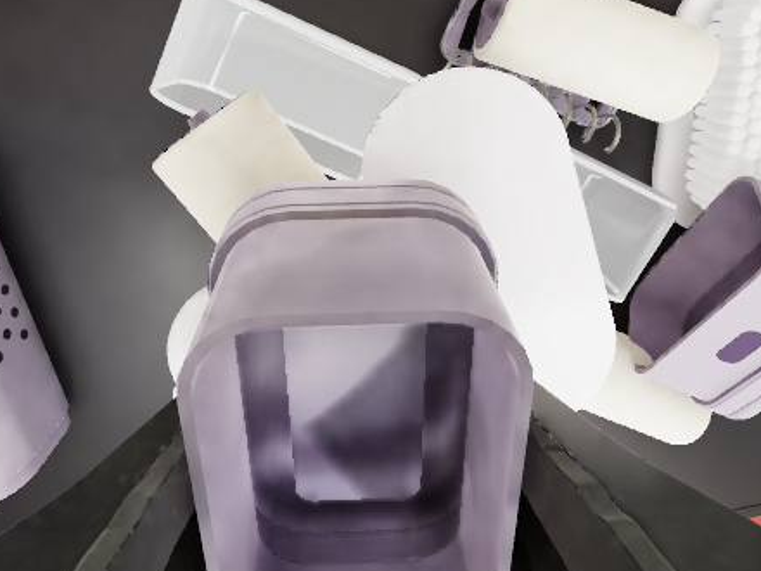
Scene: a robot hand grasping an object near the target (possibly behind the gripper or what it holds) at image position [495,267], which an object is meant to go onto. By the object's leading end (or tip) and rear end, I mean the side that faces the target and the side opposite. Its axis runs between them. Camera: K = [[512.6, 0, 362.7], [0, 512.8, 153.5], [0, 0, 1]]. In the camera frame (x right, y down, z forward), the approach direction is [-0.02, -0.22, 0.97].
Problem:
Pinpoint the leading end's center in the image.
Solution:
[355, 361]
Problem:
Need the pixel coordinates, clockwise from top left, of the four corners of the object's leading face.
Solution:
[220, 179], [481, 173], [457, 499], [258, 507]
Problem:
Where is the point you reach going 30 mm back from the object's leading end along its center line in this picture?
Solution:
[359, 532]
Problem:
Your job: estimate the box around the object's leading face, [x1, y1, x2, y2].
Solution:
[220, 173, 481, 507]
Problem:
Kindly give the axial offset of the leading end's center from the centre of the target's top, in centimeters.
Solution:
2.70 cm
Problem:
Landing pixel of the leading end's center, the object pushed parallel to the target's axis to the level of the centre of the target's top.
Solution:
[354, 290]
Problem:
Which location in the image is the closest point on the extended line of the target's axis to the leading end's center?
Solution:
[536, 332]
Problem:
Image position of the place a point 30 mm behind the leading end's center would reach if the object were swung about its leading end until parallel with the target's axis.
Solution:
[357, 509]
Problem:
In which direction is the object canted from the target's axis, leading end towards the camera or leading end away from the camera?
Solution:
Towards
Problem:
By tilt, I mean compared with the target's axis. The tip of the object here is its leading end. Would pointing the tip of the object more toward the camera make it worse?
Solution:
Yes
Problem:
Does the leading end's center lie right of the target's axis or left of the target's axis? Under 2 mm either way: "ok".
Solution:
Left
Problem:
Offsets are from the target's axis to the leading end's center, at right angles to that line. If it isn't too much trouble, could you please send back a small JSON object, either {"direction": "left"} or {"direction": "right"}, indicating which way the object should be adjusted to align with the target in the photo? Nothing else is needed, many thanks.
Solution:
{"direction": "right"}
